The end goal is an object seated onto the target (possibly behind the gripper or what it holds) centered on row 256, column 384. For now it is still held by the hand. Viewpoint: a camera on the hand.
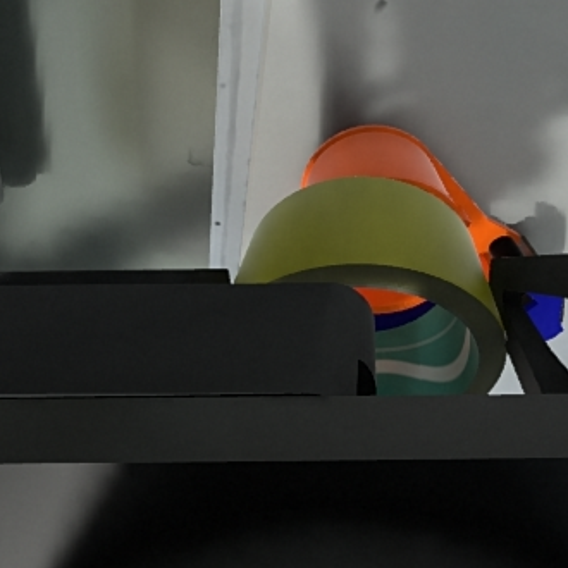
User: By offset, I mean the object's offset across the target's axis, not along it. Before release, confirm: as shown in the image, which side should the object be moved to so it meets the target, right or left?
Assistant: Right
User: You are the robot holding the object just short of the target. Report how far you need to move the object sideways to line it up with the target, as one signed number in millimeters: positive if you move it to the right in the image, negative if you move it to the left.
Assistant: +10.3 mm
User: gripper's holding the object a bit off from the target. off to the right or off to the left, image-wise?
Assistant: to the left
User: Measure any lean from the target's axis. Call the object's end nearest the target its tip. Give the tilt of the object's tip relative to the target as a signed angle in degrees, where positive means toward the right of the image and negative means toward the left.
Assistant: +5°
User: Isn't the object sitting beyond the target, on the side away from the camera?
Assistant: Yes
